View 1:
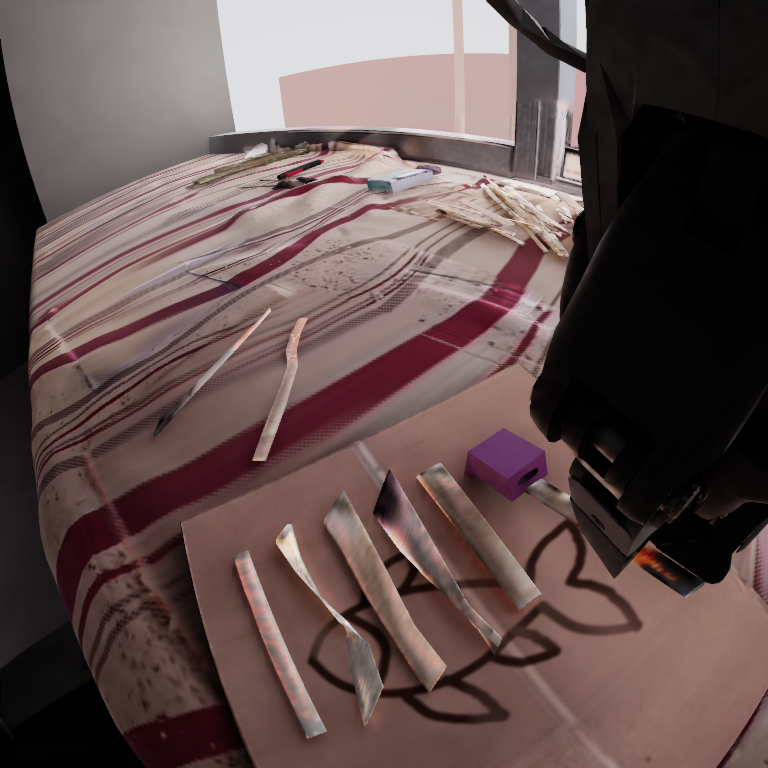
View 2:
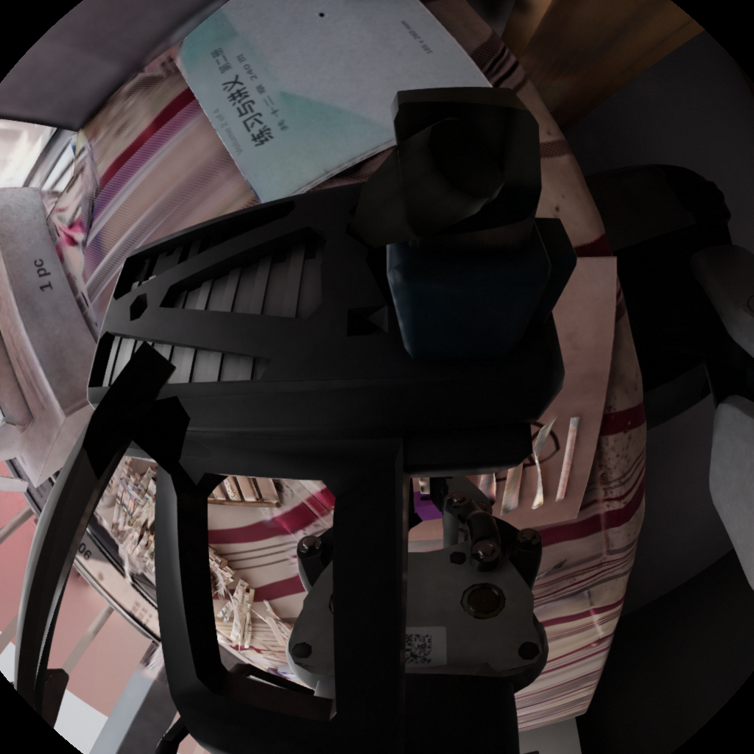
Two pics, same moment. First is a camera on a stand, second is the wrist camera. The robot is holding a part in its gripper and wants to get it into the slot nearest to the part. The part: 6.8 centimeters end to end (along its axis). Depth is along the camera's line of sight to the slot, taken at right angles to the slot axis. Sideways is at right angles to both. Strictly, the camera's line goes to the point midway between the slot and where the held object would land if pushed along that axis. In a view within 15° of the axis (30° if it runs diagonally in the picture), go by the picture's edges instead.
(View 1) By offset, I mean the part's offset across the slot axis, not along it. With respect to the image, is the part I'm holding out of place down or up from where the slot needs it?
down

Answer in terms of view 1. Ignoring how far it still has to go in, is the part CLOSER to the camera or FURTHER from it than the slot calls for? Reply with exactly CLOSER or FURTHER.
FURTHER

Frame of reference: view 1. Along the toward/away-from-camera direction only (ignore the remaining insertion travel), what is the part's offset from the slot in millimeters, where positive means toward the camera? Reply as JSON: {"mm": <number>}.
{"mm": -2.2}

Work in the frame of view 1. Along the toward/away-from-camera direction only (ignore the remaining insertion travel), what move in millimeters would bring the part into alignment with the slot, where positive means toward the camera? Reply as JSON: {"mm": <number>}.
{"mm": 2.2}
